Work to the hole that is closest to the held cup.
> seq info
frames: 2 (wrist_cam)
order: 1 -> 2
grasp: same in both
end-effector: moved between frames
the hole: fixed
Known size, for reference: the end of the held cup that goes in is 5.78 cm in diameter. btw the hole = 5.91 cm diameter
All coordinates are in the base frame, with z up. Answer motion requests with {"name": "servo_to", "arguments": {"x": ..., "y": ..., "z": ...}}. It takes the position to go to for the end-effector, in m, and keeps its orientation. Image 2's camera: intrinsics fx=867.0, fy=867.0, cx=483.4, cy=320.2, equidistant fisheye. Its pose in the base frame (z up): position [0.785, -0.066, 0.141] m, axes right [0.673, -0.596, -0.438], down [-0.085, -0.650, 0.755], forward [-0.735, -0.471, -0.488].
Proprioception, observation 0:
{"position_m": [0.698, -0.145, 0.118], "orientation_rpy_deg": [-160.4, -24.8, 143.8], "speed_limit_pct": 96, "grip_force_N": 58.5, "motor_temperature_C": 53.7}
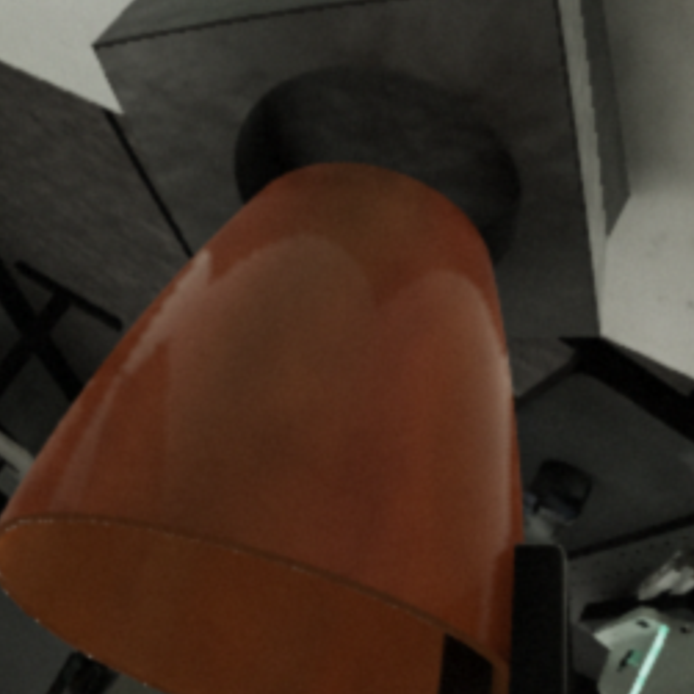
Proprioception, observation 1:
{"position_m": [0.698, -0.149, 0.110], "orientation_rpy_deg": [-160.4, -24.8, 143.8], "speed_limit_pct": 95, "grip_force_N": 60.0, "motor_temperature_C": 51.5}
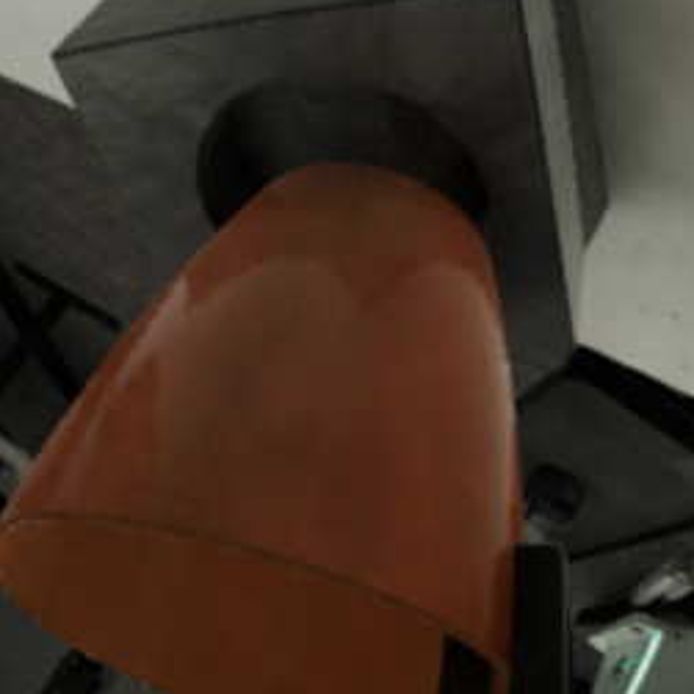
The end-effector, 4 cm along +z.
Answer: {"name": "servo_to", "arguments": {"x": 0.698, "y": -0.149, "z": 0.150}}
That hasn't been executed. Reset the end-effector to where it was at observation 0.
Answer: {"name": "servo_to", "arguments": {"x": 0.698, "y": -0.145, "z": 0.118}}
